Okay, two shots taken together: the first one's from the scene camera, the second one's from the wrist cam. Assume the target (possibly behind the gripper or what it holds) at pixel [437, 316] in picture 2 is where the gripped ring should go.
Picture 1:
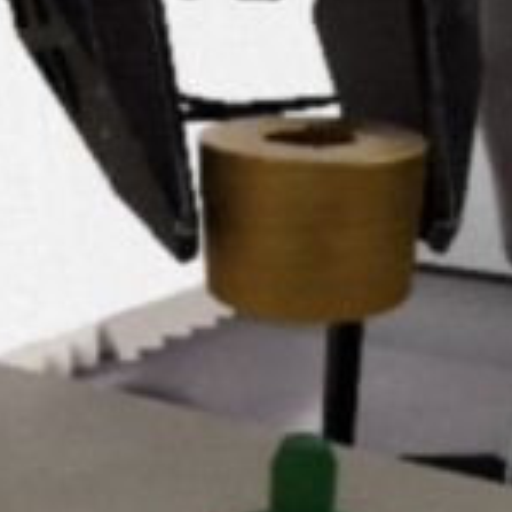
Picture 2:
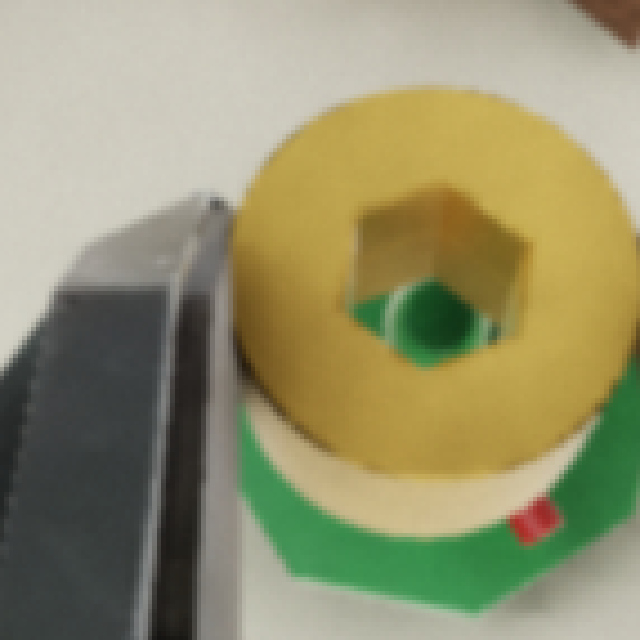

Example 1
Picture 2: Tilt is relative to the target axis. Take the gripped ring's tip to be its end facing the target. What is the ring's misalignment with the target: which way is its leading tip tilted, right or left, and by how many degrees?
Left, 3.1 degrees

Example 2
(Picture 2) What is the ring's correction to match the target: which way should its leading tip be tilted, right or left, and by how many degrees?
Right, 3.1 degrees

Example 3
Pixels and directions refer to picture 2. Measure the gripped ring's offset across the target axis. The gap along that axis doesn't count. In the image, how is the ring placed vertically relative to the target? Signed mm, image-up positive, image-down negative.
-7 mm

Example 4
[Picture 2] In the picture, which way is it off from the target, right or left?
left

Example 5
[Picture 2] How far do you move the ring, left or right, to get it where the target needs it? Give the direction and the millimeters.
2 mm right

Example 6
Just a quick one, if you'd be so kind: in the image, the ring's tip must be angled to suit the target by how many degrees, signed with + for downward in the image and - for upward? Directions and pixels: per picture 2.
-6.9°
